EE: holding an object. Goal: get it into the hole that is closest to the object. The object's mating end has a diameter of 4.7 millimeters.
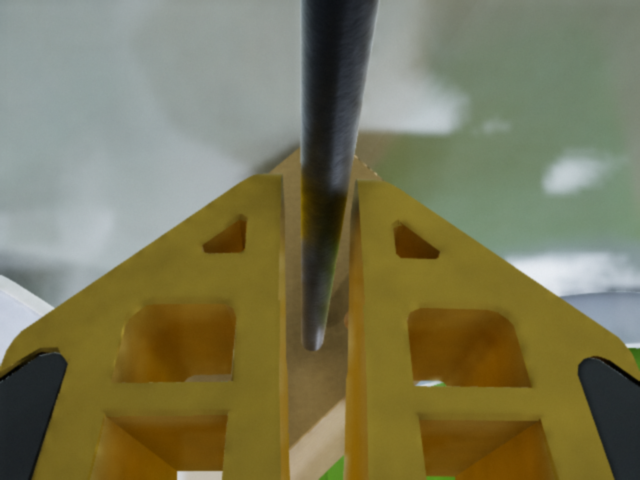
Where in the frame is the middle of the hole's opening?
(357, 320)

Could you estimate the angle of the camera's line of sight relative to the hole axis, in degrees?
20°

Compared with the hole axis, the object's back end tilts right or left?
Right

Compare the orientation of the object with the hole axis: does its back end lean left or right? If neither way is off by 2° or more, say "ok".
Right

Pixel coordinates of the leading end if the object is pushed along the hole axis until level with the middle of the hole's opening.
(313, 345)

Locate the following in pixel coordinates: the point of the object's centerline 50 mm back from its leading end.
(320, 239)

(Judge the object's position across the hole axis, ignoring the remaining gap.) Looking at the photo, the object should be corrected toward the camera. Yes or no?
No

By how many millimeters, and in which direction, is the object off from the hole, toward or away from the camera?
2.4 mm toward the camera

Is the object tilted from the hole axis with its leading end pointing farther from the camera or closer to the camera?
Farther

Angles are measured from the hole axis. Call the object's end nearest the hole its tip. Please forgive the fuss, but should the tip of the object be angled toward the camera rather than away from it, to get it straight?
Yes

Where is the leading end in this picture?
(312, 341)

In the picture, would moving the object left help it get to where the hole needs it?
No

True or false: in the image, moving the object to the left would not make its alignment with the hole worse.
False

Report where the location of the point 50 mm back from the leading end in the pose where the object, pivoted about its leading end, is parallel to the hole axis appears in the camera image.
(266, 230)

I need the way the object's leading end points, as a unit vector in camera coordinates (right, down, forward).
[-0.03, 0.41, 0.91]
